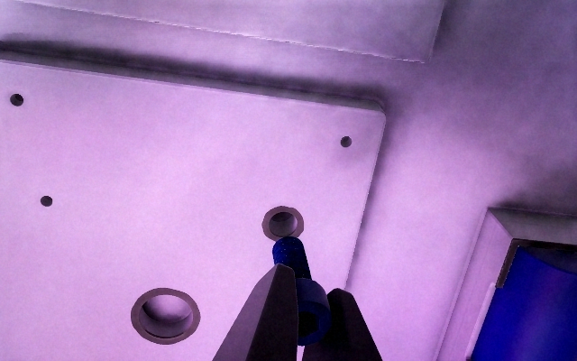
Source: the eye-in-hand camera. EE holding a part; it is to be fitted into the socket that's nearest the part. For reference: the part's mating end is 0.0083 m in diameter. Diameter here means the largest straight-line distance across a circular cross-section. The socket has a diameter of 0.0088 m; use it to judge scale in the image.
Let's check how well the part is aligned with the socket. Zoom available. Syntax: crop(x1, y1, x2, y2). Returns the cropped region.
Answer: crop(180, 100, 410, 330)
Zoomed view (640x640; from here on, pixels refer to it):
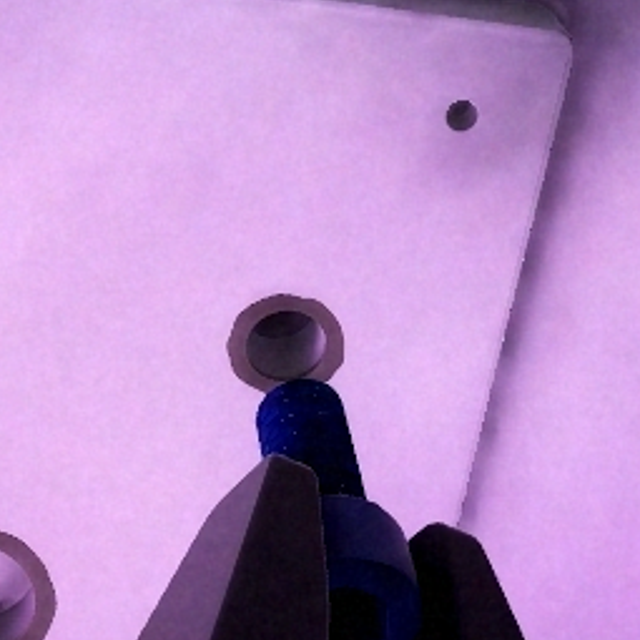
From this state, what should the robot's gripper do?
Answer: Swing the part's back end 3 degrees nearer to the camera, pivoting on its leading end. Shift the part 9.3 mm further from the camera. Then push it straight in.
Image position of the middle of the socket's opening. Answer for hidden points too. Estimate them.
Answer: [286, 346]
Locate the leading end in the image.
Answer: [299, 411]
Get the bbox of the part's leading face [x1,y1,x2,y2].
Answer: [254, 374, 343, 448]
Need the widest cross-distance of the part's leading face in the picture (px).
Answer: 90
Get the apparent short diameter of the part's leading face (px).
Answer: 73
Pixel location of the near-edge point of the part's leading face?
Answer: [291, 375]
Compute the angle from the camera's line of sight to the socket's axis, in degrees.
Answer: 29
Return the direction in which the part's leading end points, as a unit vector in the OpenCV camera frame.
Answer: [-0.11, -0.47, 0.88]
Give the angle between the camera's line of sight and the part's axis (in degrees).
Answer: 35
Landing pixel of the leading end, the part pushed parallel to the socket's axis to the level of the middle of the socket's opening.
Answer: [271, 271]
